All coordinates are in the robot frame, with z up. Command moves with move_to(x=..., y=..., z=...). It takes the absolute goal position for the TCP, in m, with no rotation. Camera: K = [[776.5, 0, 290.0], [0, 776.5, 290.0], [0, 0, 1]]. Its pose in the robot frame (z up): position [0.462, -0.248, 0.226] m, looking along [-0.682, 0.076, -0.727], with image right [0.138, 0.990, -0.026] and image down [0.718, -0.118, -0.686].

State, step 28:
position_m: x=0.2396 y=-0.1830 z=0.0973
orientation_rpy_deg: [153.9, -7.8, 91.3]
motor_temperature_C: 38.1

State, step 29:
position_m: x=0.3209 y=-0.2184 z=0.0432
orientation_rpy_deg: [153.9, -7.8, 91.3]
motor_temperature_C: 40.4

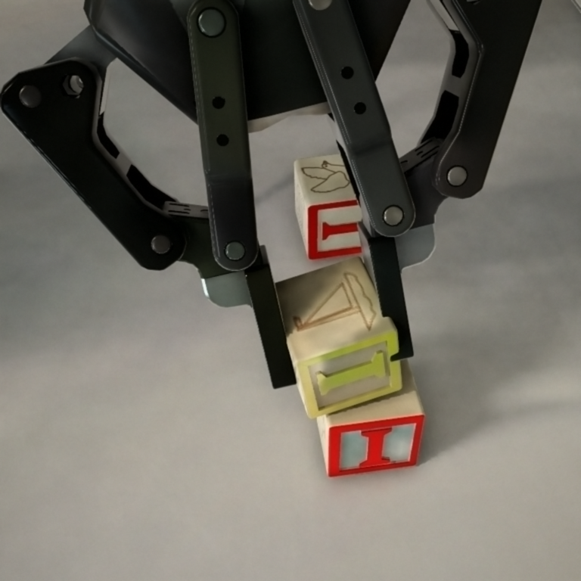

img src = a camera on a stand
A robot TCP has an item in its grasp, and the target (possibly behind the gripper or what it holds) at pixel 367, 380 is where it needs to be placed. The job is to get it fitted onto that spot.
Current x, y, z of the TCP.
x=0.3209 y=-0.2184 z=0.0432
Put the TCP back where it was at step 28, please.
move_to(x=0.2396, y=-0.1830, z=0.0973)
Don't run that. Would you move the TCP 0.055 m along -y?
move_to(x=0.3209, y=-0.2734, z=0.0432)
